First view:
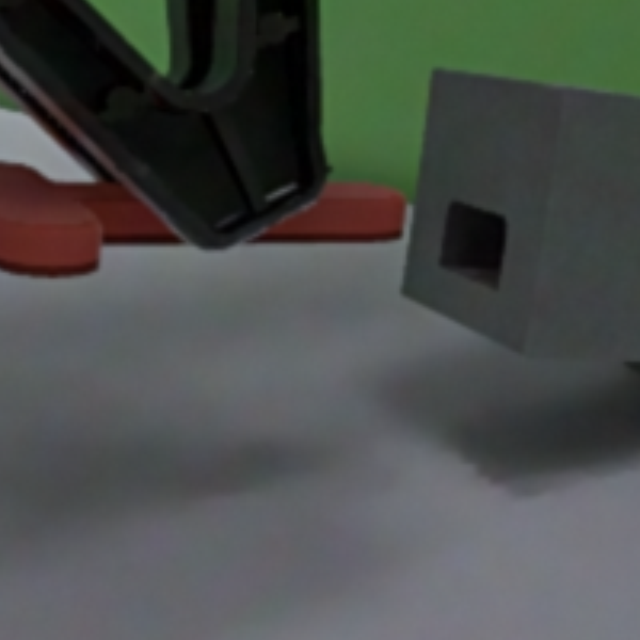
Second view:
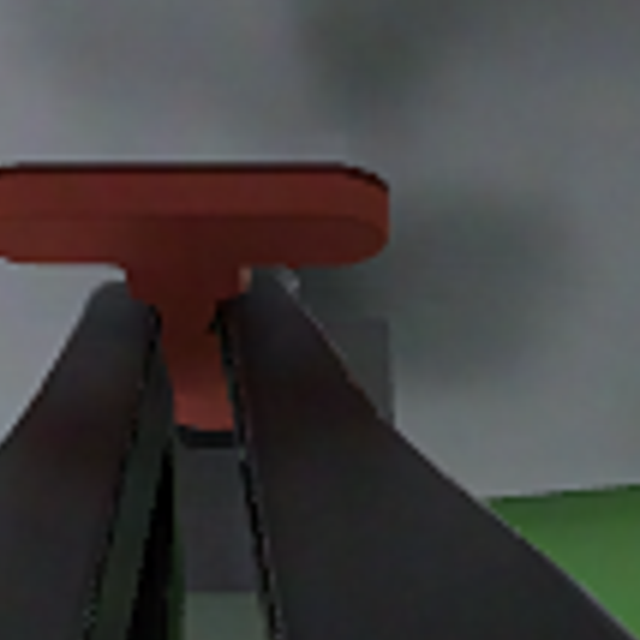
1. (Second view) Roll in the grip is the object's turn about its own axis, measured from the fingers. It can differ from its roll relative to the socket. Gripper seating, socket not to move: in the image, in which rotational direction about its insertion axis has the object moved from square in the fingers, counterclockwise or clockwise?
Clockwise
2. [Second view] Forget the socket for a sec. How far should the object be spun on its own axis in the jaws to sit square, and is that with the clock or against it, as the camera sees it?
7 degrees against the clock
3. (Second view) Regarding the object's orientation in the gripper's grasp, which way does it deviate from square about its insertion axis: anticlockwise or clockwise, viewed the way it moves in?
Clockwise
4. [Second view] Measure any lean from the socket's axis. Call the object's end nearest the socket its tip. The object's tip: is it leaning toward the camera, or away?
toward
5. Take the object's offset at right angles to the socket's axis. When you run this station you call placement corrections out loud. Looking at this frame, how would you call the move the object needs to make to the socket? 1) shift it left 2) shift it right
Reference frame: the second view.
2
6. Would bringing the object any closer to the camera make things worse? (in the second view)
Yes
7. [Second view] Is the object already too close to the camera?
Yes
